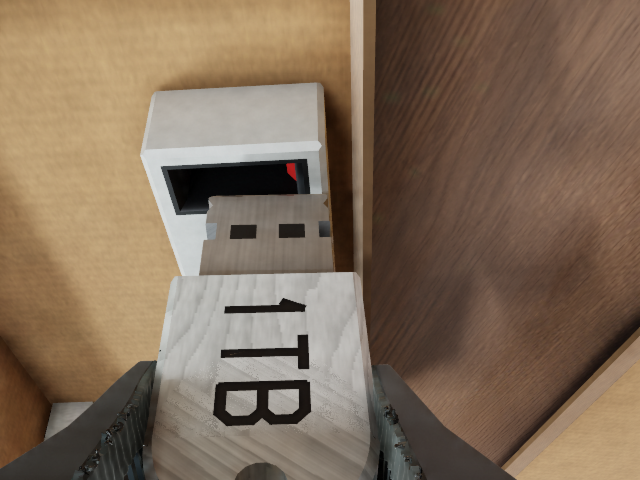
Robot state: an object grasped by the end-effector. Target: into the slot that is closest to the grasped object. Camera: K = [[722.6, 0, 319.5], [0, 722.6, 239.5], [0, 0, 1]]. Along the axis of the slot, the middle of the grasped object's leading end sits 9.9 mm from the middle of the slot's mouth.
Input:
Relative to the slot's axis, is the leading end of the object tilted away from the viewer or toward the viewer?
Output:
away
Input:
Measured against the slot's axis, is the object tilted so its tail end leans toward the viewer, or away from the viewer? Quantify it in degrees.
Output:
toward, 11°
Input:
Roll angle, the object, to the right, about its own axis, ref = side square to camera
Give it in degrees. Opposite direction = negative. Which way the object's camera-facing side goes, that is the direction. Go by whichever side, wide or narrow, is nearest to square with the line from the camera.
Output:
-3
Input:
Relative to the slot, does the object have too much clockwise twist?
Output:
Yes.
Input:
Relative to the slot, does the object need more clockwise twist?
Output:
No.
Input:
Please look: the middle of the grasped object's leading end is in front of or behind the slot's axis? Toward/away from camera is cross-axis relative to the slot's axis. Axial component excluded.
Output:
in front
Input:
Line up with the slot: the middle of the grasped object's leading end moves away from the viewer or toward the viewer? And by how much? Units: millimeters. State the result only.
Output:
away, 2.1 mm
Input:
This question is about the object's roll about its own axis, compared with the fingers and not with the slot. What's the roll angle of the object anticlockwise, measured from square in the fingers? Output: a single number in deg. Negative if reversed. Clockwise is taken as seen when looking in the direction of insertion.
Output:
0
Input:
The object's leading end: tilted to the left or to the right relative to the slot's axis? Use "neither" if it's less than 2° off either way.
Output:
neither
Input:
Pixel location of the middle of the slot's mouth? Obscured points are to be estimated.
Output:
(238, 188)
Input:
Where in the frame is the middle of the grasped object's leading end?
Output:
(269, 209)
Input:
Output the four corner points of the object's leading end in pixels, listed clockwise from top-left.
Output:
(210, 193), (326, 191), (326, 225), (214, 227)
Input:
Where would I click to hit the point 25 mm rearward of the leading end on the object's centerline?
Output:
(268, 266)
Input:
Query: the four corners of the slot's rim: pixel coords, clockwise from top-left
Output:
(168, 170), (300, 163), (305, 204), (181, 210)
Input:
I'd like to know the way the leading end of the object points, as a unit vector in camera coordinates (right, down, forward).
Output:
[-0.04, -0.64, 0.77]
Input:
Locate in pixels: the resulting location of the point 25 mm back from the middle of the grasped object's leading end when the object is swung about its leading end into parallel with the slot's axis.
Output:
(267, 278)
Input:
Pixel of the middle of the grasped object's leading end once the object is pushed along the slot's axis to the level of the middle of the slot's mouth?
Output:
(270, 185)
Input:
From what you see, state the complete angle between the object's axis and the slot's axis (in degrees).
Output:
11°
